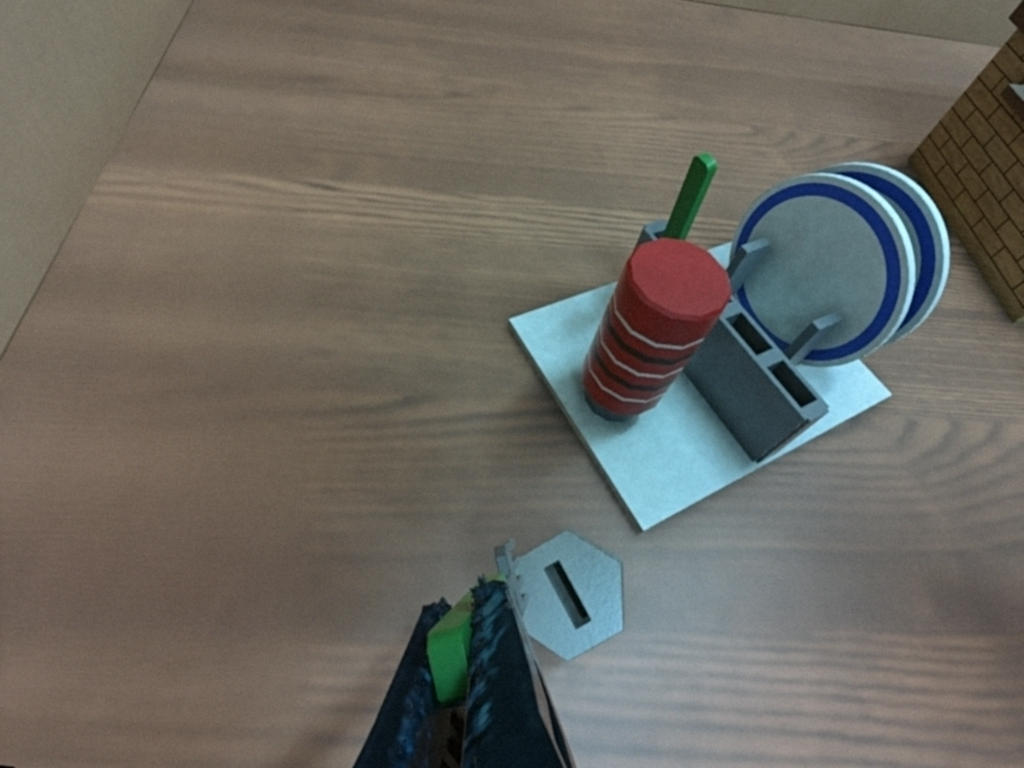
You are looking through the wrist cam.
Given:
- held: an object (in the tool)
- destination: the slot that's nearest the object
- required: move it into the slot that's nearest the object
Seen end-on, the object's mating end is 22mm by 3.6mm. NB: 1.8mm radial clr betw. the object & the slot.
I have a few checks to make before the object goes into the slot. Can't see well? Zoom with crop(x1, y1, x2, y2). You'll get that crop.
crop(450, 480, 660, 690)
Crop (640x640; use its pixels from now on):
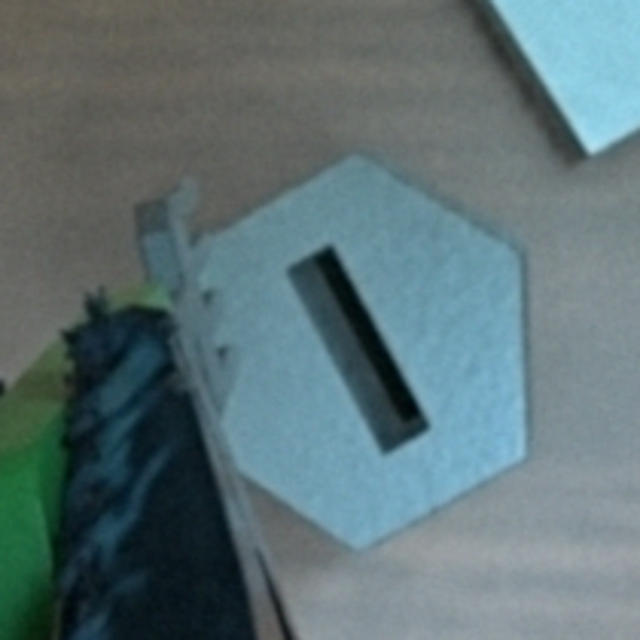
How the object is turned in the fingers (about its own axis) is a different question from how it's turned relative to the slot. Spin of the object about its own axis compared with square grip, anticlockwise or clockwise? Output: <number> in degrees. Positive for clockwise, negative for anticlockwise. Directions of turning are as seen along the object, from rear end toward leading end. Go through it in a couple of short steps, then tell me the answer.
Across its leading end, its midline runs from [182, 182] to [226, 358]
Square in the fingers, that would run from [181, 182] to [227, 358]
So it's rolled about 1° clockwise
=> 1
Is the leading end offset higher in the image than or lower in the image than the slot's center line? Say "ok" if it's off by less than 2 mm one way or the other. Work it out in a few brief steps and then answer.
Leading end at [204, 269], slot at [356, 347]
Gap along the axis ≈ 28.5 mm
Pushed straight in, it lands at [247, 255]
Its miss has a component of 90.0 px toward the top of the picture
Scale that way ≈ 8.1 px/mm
Offset = 90.0 / 8.1 = 11.1 mm
=> Higher
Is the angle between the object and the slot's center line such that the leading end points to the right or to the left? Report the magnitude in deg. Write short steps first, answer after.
Leading end at [204, 269]
50 mm back along its center line: [151, 350]
If it were straight, that would be at [93, 306]
The difference has a component of 57.9 px to the right
At about 11.01 px/mm, that's 57.9 / 11.01 = 5.3 mm
Its rear end leans asin(5.3 / 50) = 6° that way, so its leading end points to the left
=> Left, 6°
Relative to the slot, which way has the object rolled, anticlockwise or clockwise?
Clockwise
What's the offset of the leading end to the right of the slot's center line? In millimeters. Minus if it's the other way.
-14.2
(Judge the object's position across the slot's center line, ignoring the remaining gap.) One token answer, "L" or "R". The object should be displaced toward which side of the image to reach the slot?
R
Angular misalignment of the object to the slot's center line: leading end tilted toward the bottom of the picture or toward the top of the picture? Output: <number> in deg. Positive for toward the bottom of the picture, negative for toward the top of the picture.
-4
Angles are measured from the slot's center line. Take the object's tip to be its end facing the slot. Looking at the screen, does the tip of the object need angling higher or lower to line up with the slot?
Lower
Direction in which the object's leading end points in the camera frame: [0.10, 0.18, 0.98]
